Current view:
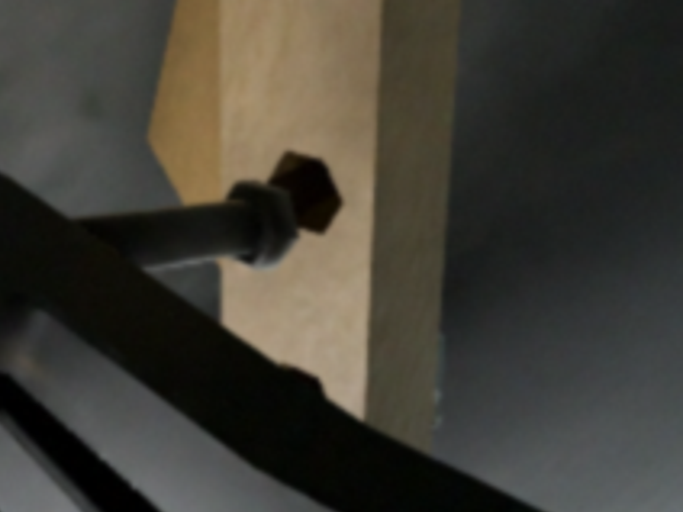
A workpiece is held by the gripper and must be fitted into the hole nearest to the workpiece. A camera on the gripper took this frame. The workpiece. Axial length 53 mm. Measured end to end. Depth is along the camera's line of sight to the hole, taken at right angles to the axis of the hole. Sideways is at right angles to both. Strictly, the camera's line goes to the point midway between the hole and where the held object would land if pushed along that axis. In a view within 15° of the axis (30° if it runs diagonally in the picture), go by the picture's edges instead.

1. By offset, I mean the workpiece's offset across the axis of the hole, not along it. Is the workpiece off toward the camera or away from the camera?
toward the camera
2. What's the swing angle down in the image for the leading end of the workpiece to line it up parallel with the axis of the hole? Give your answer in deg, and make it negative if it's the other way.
-15
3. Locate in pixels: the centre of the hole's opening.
(304, 192)
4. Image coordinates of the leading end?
(270, 222)
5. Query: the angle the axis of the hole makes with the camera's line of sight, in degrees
40°
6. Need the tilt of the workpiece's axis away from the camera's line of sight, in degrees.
44°
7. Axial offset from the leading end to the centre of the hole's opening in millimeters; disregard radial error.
11.5 mm
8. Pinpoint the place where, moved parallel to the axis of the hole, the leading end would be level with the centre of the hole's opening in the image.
(330, 188)
